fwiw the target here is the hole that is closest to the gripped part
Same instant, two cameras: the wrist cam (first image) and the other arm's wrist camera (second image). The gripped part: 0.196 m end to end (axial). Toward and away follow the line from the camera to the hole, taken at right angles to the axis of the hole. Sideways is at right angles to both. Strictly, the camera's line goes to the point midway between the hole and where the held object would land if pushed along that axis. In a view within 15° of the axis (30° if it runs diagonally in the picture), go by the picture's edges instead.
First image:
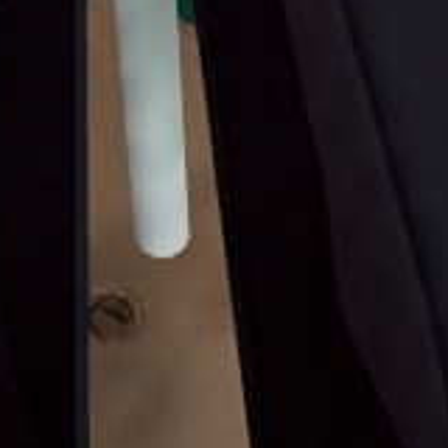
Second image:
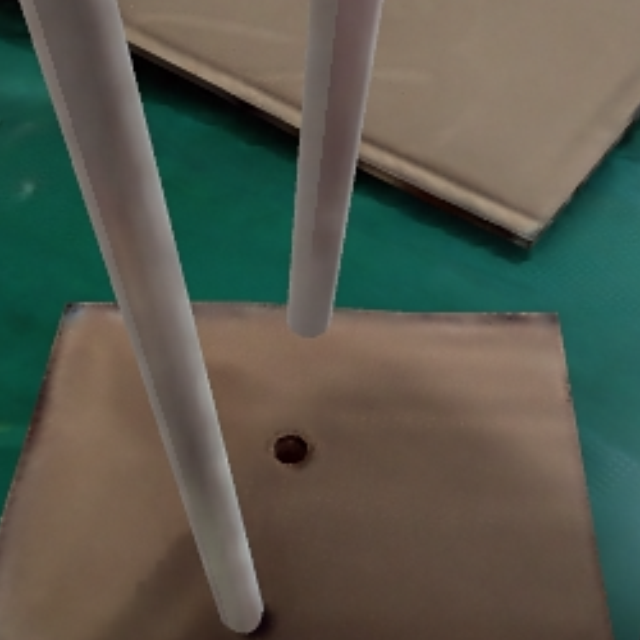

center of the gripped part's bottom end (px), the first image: (162, 237)
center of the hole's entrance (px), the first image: (112, 313)
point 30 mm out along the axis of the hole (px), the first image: (185, 177)
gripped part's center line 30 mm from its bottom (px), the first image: (148, 44)
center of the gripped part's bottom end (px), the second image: (308, 321)
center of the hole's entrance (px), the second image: (290, 449)
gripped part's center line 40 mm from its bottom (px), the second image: (340, 41)
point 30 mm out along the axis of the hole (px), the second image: (285, 278)
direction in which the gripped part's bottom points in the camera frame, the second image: [-0.03, 0.41, 0.91]
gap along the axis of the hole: 22.9 mm
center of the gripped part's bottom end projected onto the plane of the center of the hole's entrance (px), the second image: (308, 445)
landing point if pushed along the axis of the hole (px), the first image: (108, 336)

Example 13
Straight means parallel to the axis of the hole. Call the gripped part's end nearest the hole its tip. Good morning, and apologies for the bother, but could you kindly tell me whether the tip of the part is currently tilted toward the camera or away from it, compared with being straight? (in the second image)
Away

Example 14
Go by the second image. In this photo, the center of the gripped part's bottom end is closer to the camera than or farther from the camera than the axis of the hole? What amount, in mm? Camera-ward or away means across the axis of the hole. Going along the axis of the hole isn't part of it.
farther, 0.7 mm

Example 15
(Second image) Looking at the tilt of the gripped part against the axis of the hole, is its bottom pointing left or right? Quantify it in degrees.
left, 3°

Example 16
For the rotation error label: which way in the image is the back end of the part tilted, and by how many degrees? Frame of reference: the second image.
Right, 3°

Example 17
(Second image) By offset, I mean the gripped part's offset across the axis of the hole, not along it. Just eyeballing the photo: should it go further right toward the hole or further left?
It should go further left.

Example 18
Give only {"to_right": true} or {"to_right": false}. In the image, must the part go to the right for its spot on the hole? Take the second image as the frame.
{"to_right": false}

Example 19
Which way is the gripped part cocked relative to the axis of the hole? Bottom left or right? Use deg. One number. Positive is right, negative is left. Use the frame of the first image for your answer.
15

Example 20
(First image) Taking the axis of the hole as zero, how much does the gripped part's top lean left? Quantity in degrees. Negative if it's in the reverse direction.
15

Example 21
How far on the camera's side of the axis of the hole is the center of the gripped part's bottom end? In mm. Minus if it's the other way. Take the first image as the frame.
2.3

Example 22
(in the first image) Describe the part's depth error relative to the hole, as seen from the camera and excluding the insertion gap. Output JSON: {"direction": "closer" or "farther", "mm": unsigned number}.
{"direction": "closer", "mm": 2.3}
